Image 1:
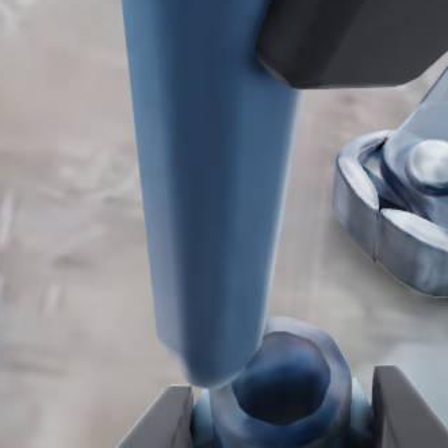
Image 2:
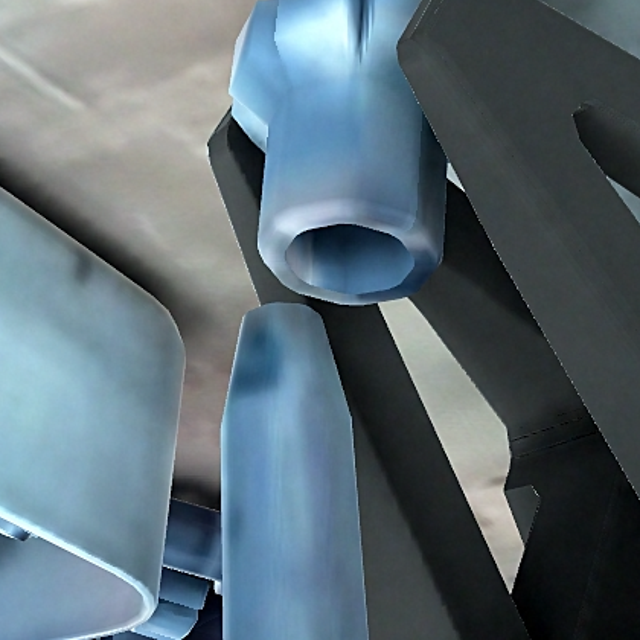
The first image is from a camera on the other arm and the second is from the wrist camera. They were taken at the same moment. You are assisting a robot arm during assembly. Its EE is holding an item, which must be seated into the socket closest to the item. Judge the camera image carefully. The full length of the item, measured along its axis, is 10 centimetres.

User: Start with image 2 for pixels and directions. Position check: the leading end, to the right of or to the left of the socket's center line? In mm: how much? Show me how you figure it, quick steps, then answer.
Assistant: Leading end at (281, 323), socket at (349, 259)
Gap along the axis ≈ 3.6 mm
Pushed straight in, it lands at (284, 285)
Its miss has a component of 62.5 px to the left
Scale that way ≈ 12.1 px/mm
Offset = 62.5 / 12.1 = 5.2 mm
So: 5.2 mm left

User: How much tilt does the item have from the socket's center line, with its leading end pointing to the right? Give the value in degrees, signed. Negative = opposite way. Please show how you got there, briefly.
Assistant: Leading end at (281, 323)
20 mm back along its center line: (292, 559)
If it were straight, that would be at (259, 558)
The difference has a component of 32.5 px to the right
At about 13.38 px/mm, that's 32.5 / 13.38 = 2.4 mm
Its tail end leans asin(2.4 / 20) = 7° that way, so its leading end points to the left
So: -7

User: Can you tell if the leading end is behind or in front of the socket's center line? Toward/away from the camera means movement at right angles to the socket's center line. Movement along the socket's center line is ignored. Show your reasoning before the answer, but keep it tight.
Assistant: Image 2: leading end at (281, 323), socket at (349, 259)
Image 1: leading end at (210, 357), socket at (280, 377)
Let g be the gap along the axis, d the offset away from image 2's camera, and s the offset to the right in image 2
s ≈ -5.2 mm
In image 2 it looks 5.6 mm out along the axis: 0.85 g + 0.53 d + 0.01 s = 5.6
In image 1 it looks 2.2 mm out along the axis: 0.43 g - 0.59 d - 0.68 s = 2.2
Solving: g = 3.6 mm, d = 4.9 mm
So: behind
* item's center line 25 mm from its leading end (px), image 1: (213, 239)
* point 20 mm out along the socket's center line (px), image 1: (279, 276)
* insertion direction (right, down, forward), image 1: [-0.02, 0.66, 0.75]
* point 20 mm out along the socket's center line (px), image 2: (334, 491)
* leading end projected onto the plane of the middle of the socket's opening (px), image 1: (212, 372)
